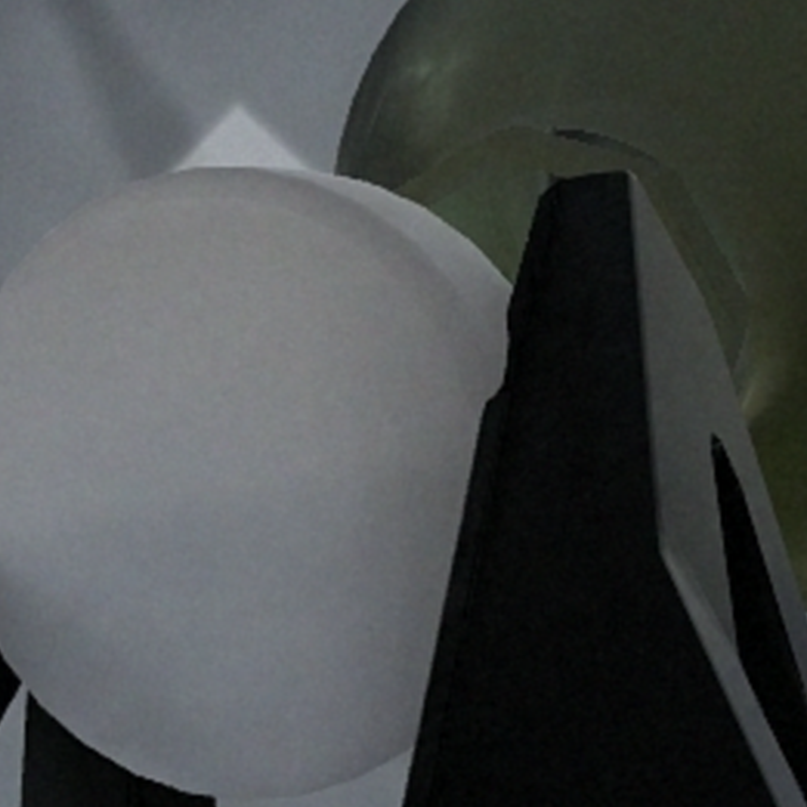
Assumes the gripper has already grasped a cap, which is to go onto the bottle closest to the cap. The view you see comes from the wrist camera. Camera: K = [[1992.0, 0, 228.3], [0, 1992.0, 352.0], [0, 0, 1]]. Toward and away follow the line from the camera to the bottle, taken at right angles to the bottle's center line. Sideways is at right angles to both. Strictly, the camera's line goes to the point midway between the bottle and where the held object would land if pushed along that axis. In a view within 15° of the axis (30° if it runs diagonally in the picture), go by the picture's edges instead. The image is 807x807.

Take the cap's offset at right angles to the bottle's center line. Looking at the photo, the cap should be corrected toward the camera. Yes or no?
Yes
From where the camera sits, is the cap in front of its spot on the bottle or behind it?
behind
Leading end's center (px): (299, 463)
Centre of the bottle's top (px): (516, 344)
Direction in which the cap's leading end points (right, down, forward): [0.42, -0.05, 0.91]
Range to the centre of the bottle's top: 12.4 cm
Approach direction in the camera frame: [0.39, -0.15, 0.91]
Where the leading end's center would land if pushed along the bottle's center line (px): (413, 397)
